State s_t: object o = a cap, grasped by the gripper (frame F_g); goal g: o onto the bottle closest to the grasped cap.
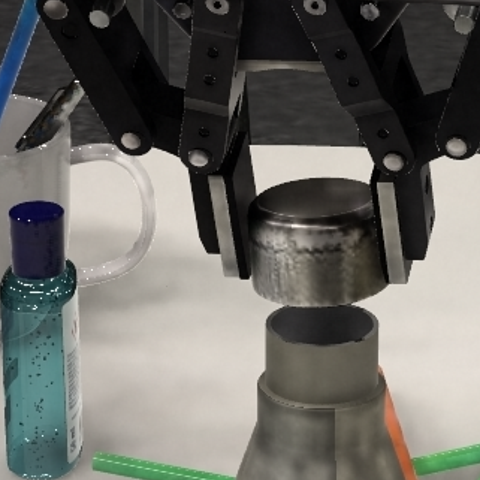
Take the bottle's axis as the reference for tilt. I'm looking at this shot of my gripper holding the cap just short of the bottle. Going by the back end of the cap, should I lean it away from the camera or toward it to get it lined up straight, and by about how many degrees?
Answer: Toward the camera, 1.6°
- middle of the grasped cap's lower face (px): (322, 285)
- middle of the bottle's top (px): (322, 323)
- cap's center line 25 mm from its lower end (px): (317, 201)
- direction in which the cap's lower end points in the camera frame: [0.05, 0.93, 0.36]
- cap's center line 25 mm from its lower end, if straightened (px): (323, 202)
